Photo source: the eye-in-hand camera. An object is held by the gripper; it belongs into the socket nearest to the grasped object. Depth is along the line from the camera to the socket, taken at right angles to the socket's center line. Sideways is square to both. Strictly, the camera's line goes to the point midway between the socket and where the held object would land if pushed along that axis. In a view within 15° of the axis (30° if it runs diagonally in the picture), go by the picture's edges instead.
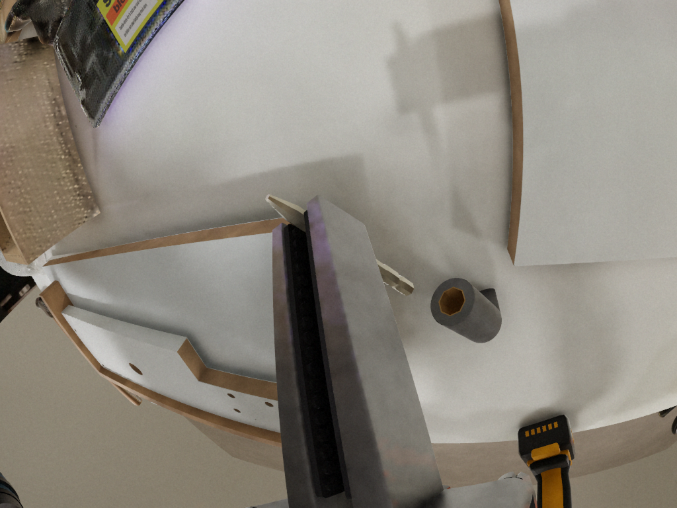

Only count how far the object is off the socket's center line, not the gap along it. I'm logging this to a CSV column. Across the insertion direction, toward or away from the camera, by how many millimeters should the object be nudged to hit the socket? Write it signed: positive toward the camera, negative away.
13.0
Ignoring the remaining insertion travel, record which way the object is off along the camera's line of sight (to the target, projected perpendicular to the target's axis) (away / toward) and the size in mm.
Away, 13.0 mm
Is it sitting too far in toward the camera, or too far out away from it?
Too far out away from it
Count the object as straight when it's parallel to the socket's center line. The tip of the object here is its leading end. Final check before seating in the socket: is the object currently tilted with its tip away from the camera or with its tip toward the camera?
It is tilted with its tip 4.0° away from the camera.
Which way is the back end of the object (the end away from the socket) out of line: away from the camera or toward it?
Toward it
